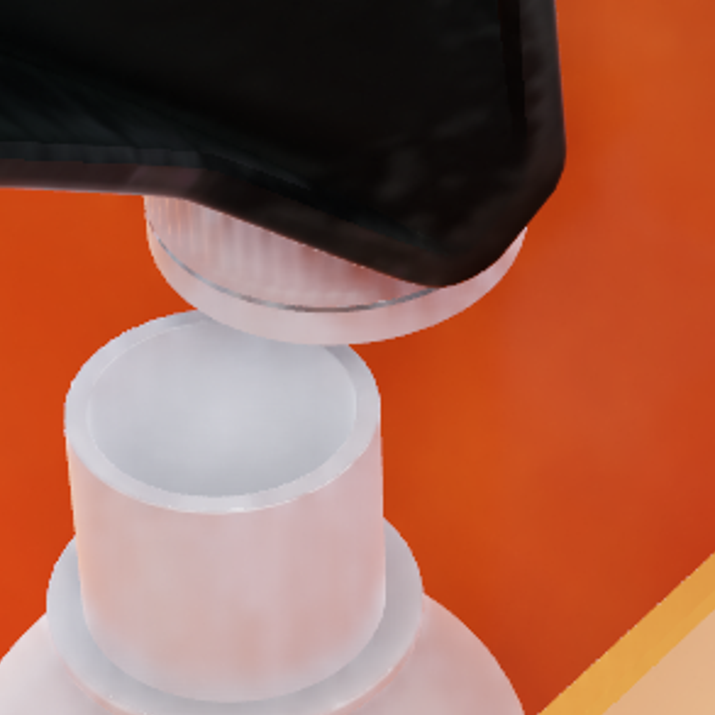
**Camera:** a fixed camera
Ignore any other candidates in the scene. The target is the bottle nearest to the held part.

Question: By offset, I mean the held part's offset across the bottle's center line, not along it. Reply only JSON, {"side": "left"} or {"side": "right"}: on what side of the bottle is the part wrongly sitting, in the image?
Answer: {"side": "right"}
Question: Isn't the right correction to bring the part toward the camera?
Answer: Yes
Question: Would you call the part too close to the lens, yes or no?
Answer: No
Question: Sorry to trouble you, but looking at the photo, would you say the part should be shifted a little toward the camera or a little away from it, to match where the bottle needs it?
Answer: toward
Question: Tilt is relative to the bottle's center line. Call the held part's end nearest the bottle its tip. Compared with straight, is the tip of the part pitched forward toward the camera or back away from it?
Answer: The tip is pitched back away from the camera.
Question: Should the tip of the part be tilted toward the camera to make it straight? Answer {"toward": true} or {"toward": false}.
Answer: {"toward": true}
